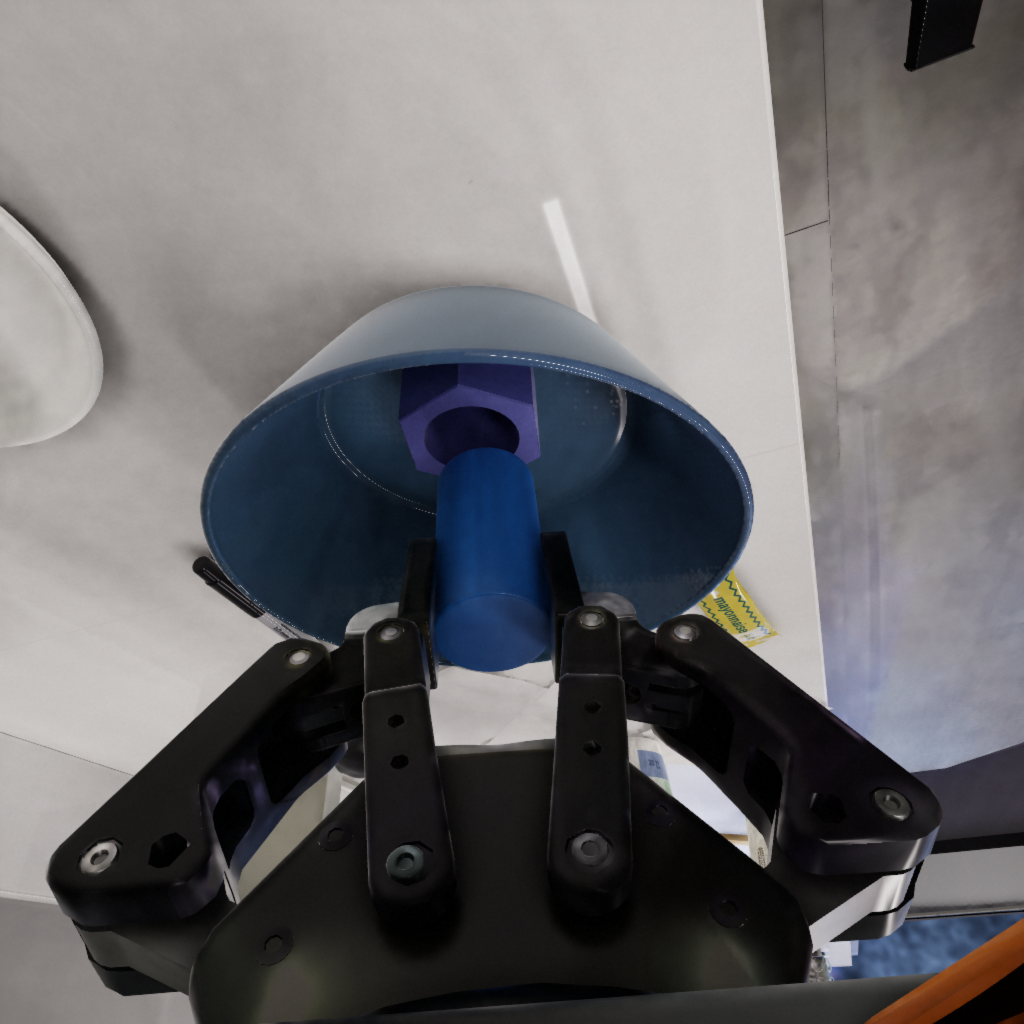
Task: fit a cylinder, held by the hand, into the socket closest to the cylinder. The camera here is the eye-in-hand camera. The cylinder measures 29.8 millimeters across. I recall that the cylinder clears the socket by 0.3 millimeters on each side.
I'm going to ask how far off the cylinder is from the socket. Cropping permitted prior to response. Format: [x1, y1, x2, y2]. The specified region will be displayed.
[200, 360, 630, 790]
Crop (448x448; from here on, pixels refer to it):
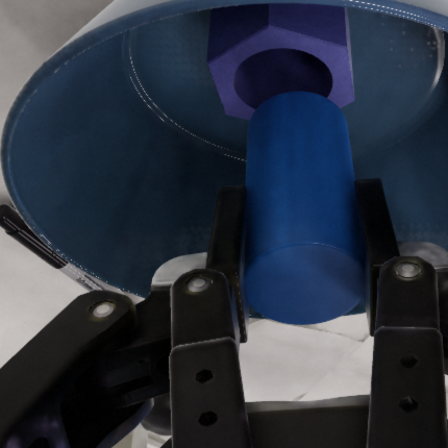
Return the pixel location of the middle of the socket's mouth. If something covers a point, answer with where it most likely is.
(283, 83)
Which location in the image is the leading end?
(297, 131)
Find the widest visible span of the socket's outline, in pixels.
99
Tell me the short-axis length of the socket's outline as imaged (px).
67
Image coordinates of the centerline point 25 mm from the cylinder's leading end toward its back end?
(300, 187)
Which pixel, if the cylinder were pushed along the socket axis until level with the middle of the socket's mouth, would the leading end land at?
(297, 90)
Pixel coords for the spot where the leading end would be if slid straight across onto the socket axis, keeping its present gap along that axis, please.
(283, 124)
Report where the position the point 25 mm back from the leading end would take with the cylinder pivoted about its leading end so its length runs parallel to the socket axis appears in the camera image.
(298, 202)
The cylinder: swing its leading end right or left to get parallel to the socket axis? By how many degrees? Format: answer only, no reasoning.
1 degree right
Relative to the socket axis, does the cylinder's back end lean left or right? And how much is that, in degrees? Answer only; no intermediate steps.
1 degree right
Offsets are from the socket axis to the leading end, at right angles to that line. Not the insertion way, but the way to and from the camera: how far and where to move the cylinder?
3.4 mm closer to the camera
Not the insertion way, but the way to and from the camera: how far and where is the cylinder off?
3.4 mm too far from the camera
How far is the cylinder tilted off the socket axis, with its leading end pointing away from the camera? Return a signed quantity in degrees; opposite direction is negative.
14
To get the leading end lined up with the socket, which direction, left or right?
left
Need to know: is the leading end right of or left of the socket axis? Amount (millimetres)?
4.3 mm right
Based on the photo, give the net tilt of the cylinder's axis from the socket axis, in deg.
14
